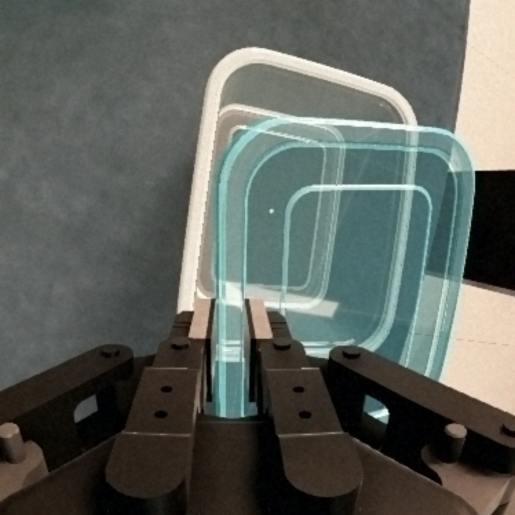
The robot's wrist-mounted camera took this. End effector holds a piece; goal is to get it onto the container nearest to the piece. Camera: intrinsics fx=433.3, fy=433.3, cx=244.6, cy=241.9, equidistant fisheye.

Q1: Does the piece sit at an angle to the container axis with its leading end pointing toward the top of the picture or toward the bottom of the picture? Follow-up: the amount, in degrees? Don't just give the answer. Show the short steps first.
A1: Leading end at [350, 296]
10 mm back along its center line: [362, 305]
If it were straight, that would be at [362, 302]
The difference has a component of 4.0 px toward the bottom of the picture
At about 2.44 px/mm, that's 4.0 / 2.44 = 1.6 mm
Its back end leans asin(1.6 / 10) = 9° that way, so its leading end points toward the top of the picture
=> up, 9°
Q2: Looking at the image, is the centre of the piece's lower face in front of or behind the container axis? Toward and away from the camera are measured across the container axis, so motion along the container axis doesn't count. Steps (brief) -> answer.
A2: Leading end at [350, 296], container at [314, 213]
Gap along the axis ≈ 25.6 mm
Pushed straight on, it lands at [321, 285]
Its miss has a component of 24.0 px away from the viewer
Scale that way ≈ 1.85 px/mm
Offset = 24.0 / 1.85 = 13.0 mm
=> behind
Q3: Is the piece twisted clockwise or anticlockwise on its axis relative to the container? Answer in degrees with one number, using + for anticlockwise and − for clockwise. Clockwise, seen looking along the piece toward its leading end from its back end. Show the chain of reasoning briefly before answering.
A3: Across its leading end, its midline runs from [332, 430] to [363, 121]
Matched to the container, that would run from [309, 434] to [388, 125]
So it's rolled about 10° anticlockwise
=> 10
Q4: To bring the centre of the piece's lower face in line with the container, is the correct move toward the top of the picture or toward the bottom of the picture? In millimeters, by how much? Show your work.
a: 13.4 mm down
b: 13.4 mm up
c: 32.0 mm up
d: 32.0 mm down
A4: Leading end at [350, 296], container at [314, 213]
Gap along the axis ≈ 25.6 mm
Pushed straight on, it lands at [321, 285]
Its miss has a component of 68.1 px toward the bottom of the picture
Scale that way ≈ 2.13 px/mm
Offset = 68.1 / 2.13 = 32.0 mm
=> c
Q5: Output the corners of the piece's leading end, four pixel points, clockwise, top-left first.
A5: [214, 114], [467, 131], [423, 403], [216, 454]
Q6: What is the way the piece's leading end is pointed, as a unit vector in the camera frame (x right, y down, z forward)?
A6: [-0.29, -0.26, 0.92]
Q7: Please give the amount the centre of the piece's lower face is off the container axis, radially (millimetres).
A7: 34.5 mm
